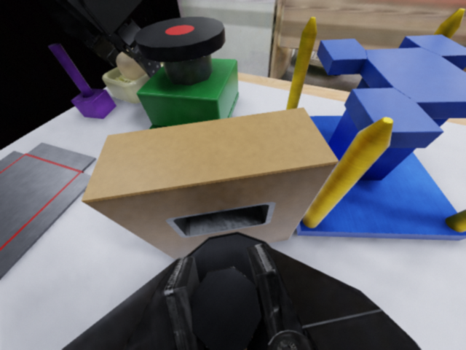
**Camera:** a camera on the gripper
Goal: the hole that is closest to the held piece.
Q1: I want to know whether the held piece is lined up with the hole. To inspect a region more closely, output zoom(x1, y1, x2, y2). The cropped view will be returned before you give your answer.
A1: zoom(90, 140, 300, 350)
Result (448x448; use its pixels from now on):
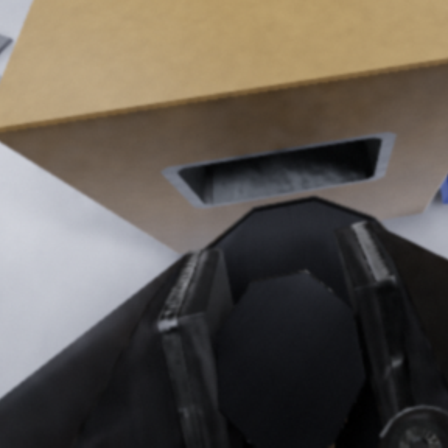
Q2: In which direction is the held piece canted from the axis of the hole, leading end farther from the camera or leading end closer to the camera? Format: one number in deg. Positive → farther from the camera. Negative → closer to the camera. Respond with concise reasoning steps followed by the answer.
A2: If it were straight, the held piece would be seen about 73° from end-on
It's seen about 77° from end-on
Its rear end leans 77 - 73 = 4° farther from the camera, so its leading end points closer to the camera
So: -4
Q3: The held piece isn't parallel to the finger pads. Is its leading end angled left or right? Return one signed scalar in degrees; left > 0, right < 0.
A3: 0
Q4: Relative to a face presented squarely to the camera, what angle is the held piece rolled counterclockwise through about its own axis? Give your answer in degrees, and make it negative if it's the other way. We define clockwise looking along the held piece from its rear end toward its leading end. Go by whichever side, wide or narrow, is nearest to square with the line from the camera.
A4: 4
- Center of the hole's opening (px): (285, 174)
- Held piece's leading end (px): (289, 212)
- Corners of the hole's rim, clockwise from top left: (174, 169), (383, 135), (373, 178), (206, 206)
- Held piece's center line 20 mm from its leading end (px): (301, 294)
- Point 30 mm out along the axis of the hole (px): (299, 289)
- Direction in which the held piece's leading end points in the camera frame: [-0.17, -0.83, 0.53]
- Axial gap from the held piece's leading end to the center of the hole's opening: 11.0 mm
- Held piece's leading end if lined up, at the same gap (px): (290, 212)
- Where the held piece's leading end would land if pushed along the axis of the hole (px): (285, 175)
